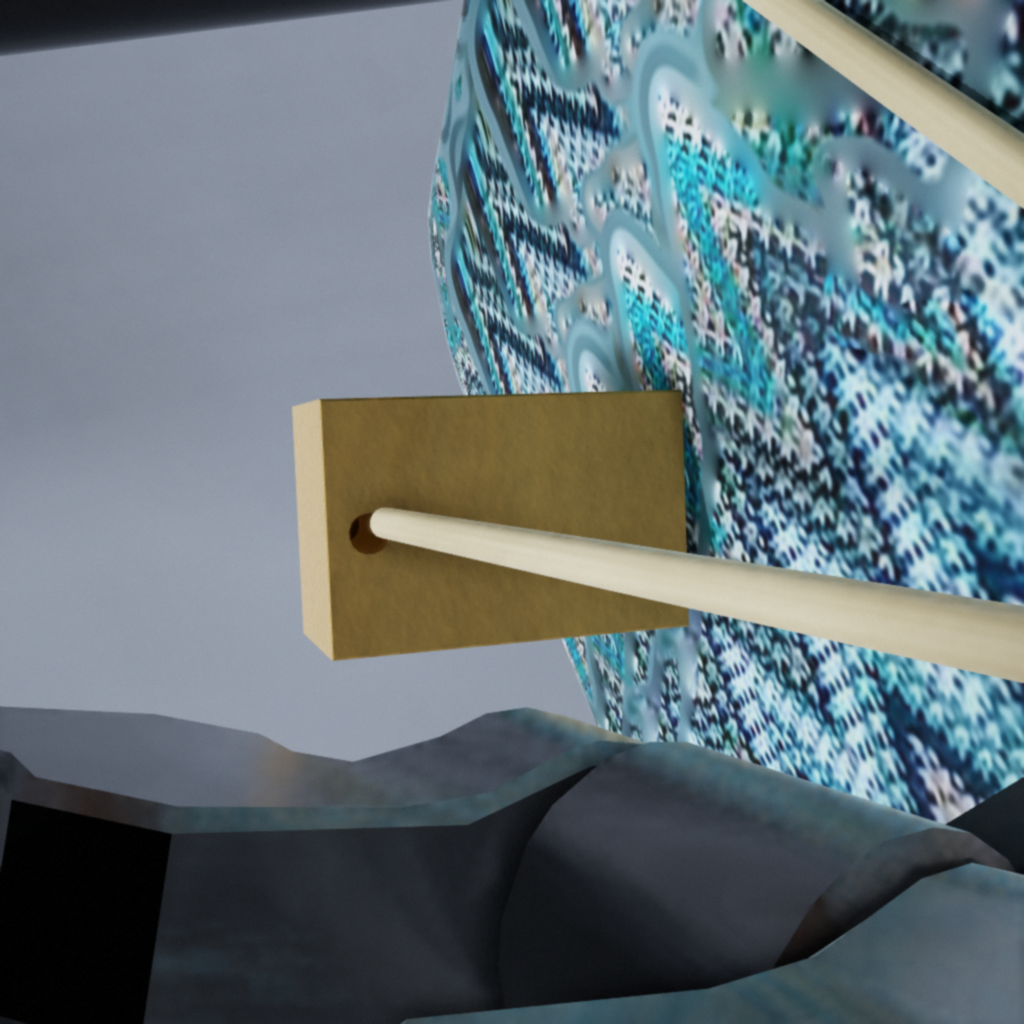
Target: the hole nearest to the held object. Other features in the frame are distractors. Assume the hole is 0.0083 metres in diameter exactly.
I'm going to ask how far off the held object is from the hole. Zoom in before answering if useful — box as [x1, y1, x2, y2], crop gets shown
[310, 480, 440, 610]
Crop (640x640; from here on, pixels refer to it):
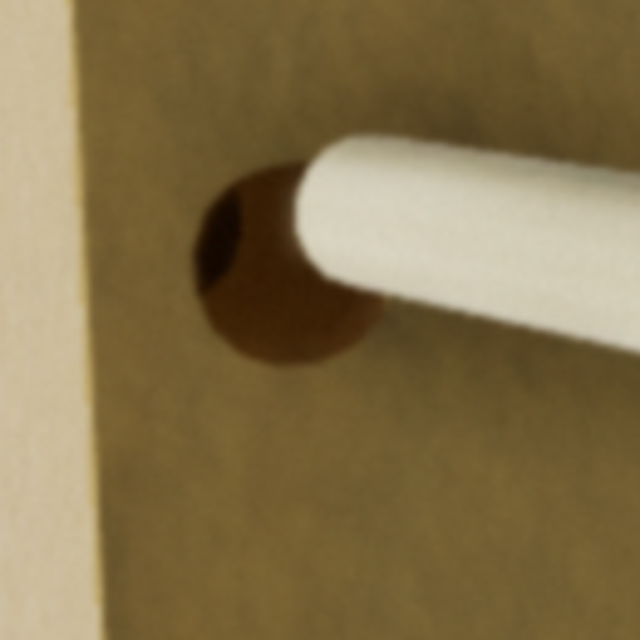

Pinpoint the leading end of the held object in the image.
(355, 208)

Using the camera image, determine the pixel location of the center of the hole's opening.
(294, 264)

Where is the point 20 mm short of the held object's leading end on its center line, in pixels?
(575, 250)

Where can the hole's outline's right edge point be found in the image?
(396, 262)

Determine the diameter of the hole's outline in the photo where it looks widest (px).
208 px

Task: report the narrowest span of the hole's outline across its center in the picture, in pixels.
199 px

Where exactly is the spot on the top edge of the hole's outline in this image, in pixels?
(293, 161)

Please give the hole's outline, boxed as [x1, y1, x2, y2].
[192, 162, 394, 367]

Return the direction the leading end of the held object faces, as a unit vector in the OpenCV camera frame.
[-0.50, -0.07, 0.86]

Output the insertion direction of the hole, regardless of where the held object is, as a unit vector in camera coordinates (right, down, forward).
[-0.32, -0.05, 0.95]

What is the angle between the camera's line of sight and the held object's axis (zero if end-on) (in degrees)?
24°

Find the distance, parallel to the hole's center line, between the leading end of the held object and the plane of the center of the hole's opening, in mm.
Hard to tell when looking along the axis: probably 0 to 16 mm. A side view would help.

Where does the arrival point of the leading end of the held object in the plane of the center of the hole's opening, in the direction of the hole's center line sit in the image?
(305, 195)

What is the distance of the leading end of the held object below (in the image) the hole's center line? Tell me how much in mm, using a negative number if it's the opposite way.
-2.8

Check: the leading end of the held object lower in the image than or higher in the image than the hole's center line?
Higher

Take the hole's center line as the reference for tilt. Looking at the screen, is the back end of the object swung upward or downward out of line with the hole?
downward

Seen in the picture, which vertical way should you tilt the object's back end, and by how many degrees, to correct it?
Up, 2°
